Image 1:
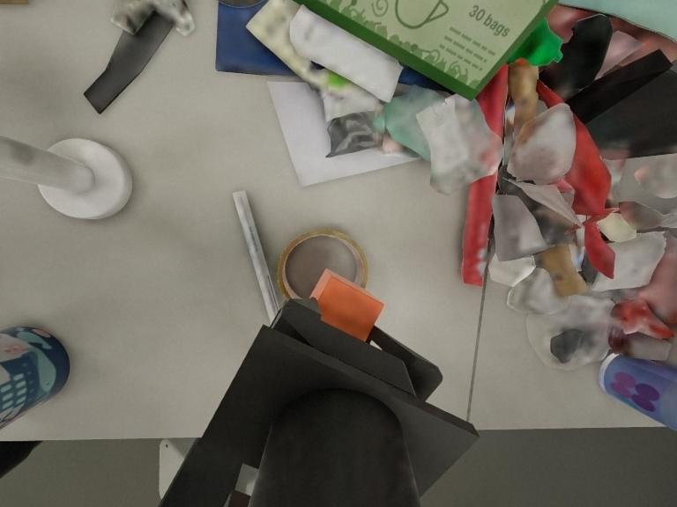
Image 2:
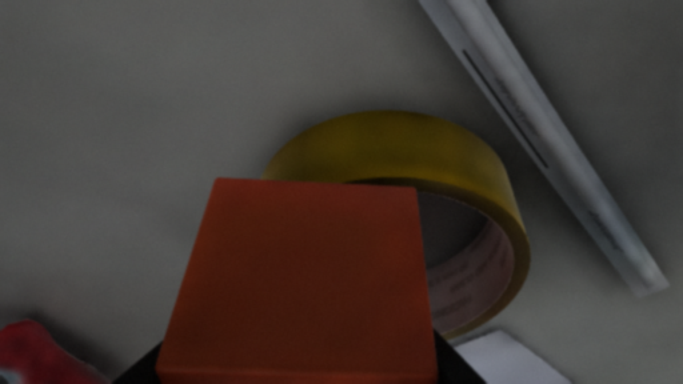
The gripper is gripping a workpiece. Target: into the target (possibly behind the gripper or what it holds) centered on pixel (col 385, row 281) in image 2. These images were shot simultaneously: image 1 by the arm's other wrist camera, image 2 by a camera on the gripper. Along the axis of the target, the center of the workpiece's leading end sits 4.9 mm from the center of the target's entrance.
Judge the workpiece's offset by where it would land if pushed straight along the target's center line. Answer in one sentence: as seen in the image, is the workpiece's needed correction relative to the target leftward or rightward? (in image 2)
Its needed correction is rightward.
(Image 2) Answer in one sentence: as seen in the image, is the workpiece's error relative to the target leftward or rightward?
Its error is leftward.
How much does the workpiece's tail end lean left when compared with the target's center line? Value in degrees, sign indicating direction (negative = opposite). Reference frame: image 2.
0
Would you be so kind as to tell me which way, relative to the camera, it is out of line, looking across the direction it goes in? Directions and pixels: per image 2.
Toward the camera
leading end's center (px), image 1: (334, 302)
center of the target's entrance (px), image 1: (323, 273)
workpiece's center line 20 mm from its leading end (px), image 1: (337, 308)
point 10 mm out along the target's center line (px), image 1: (324, 274)
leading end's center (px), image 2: (313, 248)
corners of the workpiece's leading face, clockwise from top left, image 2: (214, 174), (416, 184), (389, 305), (232, 298)
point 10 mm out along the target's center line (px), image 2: (387, 308)
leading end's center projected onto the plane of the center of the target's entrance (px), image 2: (314, 235)
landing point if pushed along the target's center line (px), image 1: (334, 301)
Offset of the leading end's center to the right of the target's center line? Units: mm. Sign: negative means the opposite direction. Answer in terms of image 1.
10.1
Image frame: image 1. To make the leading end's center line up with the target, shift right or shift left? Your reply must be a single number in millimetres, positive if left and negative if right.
10.1
